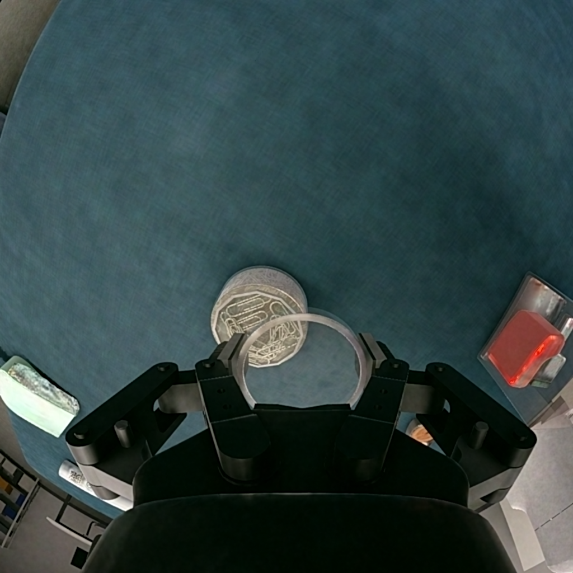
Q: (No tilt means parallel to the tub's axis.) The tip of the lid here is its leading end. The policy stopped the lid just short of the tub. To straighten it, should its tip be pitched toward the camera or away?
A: Its tip should be pitched toward the camera.
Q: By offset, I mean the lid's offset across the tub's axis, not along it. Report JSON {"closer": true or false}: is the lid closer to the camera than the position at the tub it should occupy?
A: {"closer": true}
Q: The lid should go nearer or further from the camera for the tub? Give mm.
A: Further, 3.5 mm.
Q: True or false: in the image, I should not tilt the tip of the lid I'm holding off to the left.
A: False
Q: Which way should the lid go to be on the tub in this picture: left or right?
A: left
